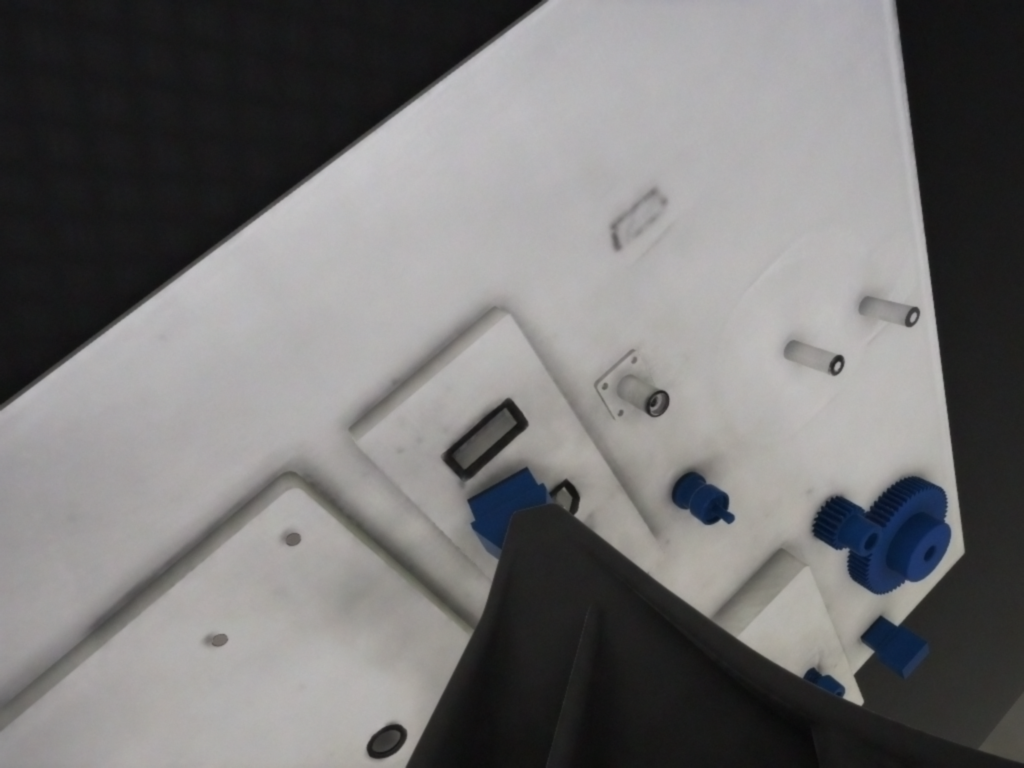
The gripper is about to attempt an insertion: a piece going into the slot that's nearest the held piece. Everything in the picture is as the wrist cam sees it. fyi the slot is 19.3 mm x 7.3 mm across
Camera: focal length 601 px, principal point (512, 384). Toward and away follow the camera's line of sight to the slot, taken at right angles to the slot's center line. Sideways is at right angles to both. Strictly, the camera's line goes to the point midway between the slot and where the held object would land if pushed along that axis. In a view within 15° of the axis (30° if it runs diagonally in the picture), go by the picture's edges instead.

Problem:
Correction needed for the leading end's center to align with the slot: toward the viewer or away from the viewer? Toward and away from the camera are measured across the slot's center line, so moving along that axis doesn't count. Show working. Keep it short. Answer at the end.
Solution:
Leading end at (501, 491), slot at (485, 439)
Gap along the axis ≈ 7.5 mm
Pushed straight in, it lands at (489, 478)
Its miss has a component of 30.2 px away from the viewer
Scale that way ≈ 2.92 px/mm
Offset = 30.2 / 2.92 = 10.3 mm
=> Toward
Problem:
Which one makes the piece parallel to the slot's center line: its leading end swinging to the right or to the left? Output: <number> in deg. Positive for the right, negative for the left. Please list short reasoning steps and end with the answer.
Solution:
Leading end at (501, 491)
10 mm back along its center line: (513, 514)
If it were straight, that would be at (519, 510)
The difference has a component of 7.3 px to the left
At about 4.02 px/mm, that's 7.3 / 4.02 = 1.8 mm
Its tail end leans asin(1.8 / 10) = 10° that way, so its leading end points to the right
=> -10
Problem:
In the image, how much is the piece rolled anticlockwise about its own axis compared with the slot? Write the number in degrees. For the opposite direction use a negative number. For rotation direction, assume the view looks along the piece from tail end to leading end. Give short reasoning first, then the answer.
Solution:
Across its leading end, its midline runs from (471, 507) to (531, 474)
Matched to the slot, that would run from (473, 510) to (529, 471)
So it's rolled about 8° clockwise
=> -8
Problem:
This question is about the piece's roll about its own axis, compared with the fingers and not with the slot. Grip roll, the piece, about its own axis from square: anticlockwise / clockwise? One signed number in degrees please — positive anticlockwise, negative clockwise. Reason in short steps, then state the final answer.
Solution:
Across its leading end, its midline runs from (471, 507) to (531, 474)
Square in the fingers, that would run from (473, 510) to (529, 471)
So it's rolled about 8° clockwise
=> -8
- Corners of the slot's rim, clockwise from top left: (450, 455), (505, 406), (518, 424), (465, 471)
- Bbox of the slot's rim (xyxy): [450, 406, 518, 471]
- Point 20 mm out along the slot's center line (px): (521, 473)
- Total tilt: 11 deg
